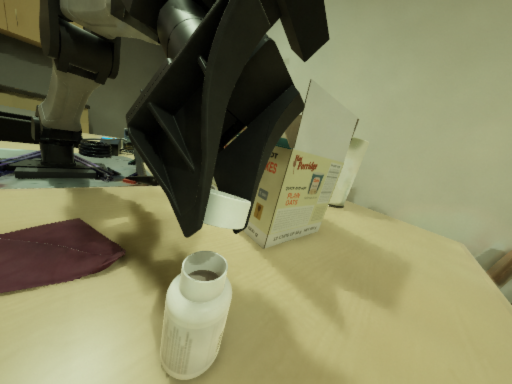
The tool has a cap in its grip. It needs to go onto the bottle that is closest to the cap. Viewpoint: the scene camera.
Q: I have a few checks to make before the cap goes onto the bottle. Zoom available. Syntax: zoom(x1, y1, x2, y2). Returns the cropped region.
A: zoom(120, 200, 260, 340)
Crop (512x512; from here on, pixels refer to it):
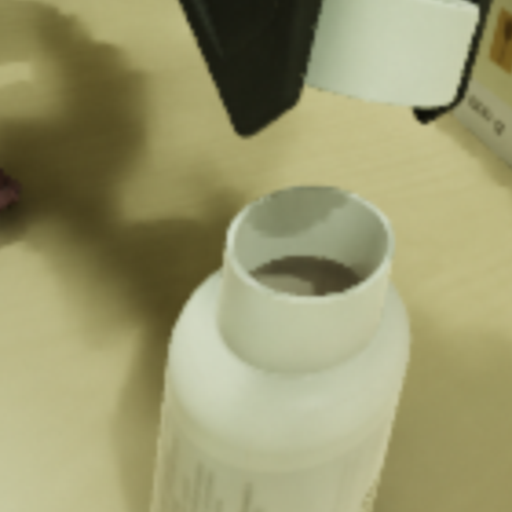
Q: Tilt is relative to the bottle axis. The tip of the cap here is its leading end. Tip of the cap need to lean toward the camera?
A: No
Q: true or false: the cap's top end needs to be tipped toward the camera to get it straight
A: true
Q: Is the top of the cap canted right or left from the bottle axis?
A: Right
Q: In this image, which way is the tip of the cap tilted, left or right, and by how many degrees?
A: Left, 7 degrees
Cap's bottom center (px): [342, 66]
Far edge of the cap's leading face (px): [343, 46]
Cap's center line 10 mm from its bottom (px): [358, 16]
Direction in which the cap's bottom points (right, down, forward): [-0.29, 0.96, -0.01]
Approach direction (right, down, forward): [-0.23, 0.94, 0.27]
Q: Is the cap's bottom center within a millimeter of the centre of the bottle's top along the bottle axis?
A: No
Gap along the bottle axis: 40 mm
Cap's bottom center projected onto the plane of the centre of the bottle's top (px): [312, 237]
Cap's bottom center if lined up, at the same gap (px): [344, 66]
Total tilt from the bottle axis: 17°
